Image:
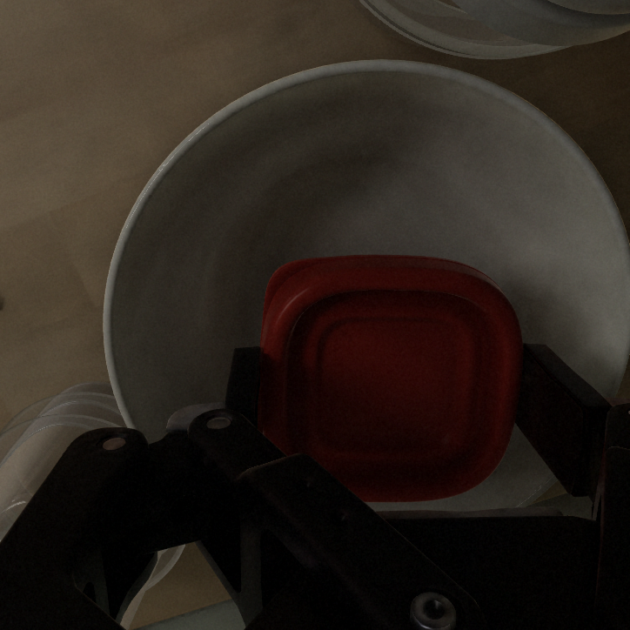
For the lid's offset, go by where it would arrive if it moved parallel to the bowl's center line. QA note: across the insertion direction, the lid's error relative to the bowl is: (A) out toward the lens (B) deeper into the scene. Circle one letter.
B
